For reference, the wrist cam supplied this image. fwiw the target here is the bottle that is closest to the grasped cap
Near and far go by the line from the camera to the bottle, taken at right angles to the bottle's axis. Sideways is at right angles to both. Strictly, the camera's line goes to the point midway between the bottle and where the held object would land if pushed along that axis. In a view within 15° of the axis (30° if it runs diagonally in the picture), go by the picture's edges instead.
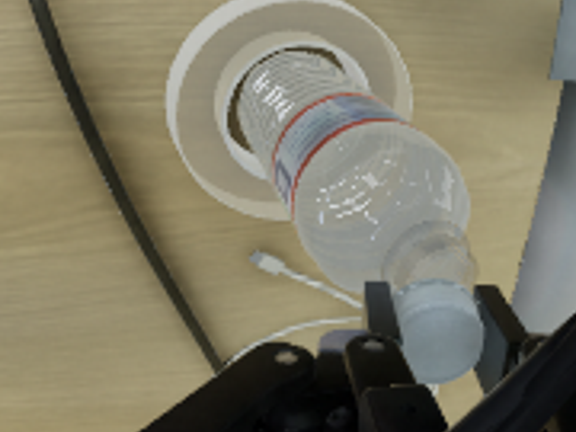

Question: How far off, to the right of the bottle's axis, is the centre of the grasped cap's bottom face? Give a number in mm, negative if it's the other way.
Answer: -10
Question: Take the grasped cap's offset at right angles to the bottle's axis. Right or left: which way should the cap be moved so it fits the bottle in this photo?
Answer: right
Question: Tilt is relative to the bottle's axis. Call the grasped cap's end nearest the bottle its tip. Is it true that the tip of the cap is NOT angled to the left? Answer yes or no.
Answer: yes
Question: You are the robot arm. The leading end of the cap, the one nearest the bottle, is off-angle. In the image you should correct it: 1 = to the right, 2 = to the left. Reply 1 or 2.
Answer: 2
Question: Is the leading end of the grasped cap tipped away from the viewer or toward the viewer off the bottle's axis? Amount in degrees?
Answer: 16.3° away
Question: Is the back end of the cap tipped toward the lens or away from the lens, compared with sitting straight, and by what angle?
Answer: Toward the lens, 16.3°
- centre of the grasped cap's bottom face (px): (430, 323)
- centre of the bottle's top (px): (443, 283)
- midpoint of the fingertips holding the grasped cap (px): (427, 313)
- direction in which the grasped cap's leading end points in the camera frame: [-0.01, -0.41, 0.91]
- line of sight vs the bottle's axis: 44.4°
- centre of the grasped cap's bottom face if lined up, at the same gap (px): (464, 309)
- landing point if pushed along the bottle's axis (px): (410, 296)
